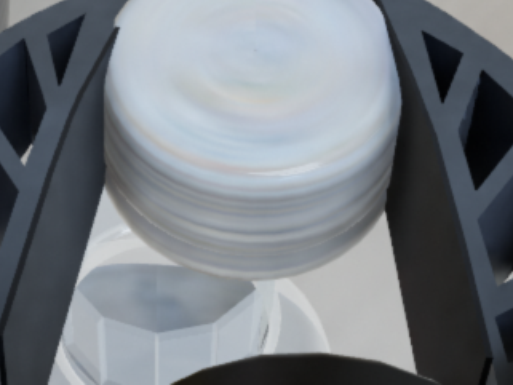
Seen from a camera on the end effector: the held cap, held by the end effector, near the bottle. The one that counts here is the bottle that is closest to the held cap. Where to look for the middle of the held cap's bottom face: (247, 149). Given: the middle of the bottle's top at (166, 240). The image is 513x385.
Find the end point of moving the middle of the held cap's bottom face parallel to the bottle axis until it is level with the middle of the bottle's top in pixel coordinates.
(239, 267)
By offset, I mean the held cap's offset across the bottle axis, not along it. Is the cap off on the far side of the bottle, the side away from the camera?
No
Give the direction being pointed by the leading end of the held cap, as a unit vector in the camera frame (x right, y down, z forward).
[-0.04, 0.74, 0.67]
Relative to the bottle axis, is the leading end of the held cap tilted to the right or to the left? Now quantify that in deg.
0°
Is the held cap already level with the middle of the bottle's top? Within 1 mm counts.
no
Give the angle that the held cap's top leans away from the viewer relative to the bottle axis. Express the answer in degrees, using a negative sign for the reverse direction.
-5
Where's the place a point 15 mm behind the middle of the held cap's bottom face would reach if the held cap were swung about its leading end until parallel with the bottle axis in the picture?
(253, 72)
